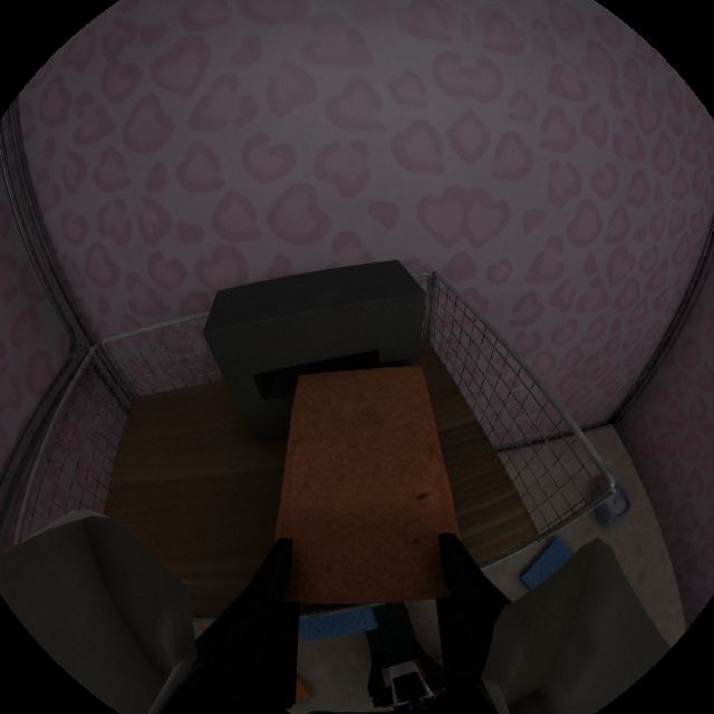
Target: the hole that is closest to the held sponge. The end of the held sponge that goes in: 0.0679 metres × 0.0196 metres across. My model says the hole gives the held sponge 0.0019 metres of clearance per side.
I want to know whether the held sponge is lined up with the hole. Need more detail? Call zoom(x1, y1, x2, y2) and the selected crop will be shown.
zoom(60, 274, 500, 714)
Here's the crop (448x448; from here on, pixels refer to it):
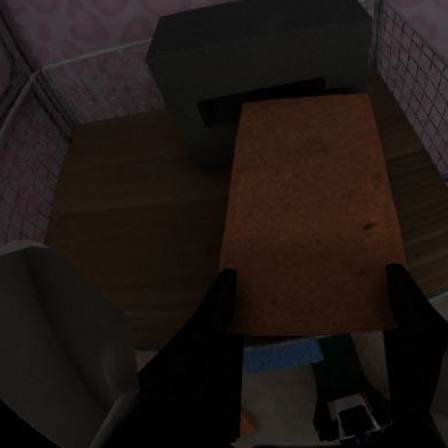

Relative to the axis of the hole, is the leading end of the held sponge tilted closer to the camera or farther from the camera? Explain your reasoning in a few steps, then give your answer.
If it were straight, the held sponge would be seen about 47° from end-on
It's seen about 45° from end-on
Its back end leans 47 - 45 = 2° closer to the camera, so its leading end points farther from the camera
=> Farther

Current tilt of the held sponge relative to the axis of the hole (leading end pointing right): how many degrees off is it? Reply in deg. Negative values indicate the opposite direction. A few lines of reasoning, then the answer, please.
Leading end at (305, 107)
50 mm back along its center line: (308, 187)
If it were straight, that would be at (330, 185)
The difference has a component of 22.0 px left
At about 2.27 px/mm, that's 22.0 / 2.27 = 9.7 mm
Its back end leans asin(9.7 / 50) = 11° that way, so its leading end points right
=> +11

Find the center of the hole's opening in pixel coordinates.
(262, 104)

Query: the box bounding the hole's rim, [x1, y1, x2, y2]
[194, 76, 324, 128]

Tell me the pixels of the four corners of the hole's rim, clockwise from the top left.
(194, 100), (324, 76), (324, 106), (206, 128)

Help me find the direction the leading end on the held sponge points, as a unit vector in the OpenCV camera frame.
[-0.02, -0.65, 0.76]

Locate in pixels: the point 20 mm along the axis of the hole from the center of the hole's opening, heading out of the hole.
(267, 131)

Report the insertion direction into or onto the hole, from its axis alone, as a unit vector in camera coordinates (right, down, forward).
[-0.21, -0.64, 0.73]

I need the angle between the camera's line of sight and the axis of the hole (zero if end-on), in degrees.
45°

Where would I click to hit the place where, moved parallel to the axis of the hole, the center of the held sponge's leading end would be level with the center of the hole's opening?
(302, 97)
